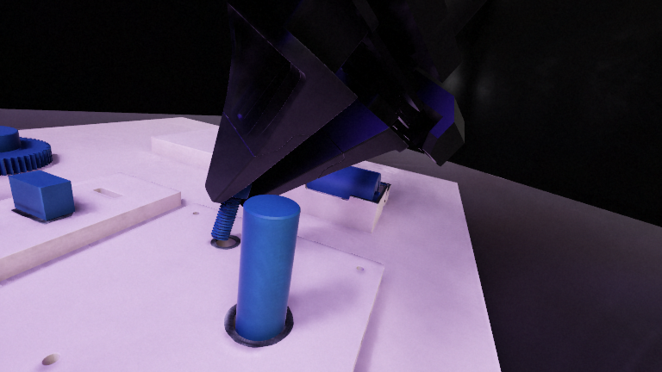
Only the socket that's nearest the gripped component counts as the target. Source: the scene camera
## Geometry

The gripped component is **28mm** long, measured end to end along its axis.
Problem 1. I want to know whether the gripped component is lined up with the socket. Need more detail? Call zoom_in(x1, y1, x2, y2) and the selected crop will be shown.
zoom_in(170, 180, 270, 280)
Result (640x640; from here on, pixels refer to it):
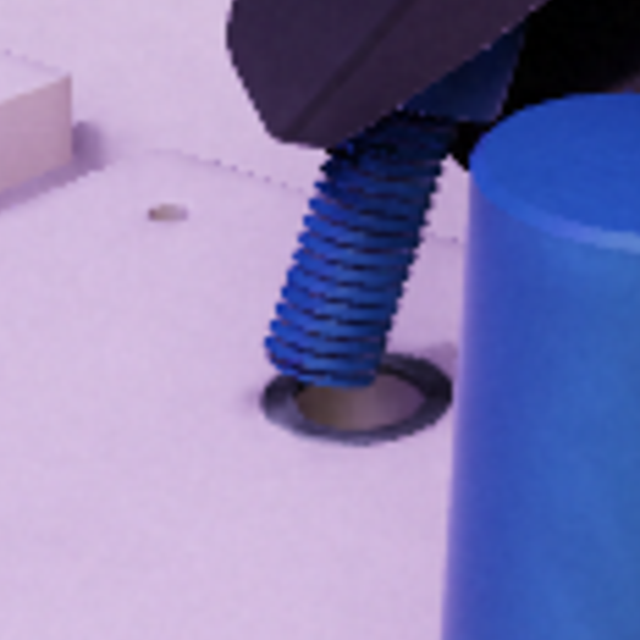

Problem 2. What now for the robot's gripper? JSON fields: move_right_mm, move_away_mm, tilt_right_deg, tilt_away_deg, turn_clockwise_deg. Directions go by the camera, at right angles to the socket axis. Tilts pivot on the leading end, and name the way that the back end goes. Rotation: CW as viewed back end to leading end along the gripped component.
{"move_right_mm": 2.8, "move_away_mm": 1.3, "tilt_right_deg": -14, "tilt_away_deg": -11, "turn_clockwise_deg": 0}
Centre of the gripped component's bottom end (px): x=318, y=365
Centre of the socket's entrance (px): x=359, y=395
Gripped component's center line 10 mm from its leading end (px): x=362, y=231
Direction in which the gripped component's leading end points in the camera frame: [-0.33, 0.94, 0.07]
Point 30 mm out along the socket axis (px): x=377, y=2
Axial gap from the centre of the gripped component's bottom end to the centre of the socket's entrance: 3.3 mm
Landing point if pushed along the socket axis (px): x=317, y=406
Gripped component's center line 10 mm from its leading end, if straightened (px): x=323, y=236
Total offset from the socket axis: 3.1 mm
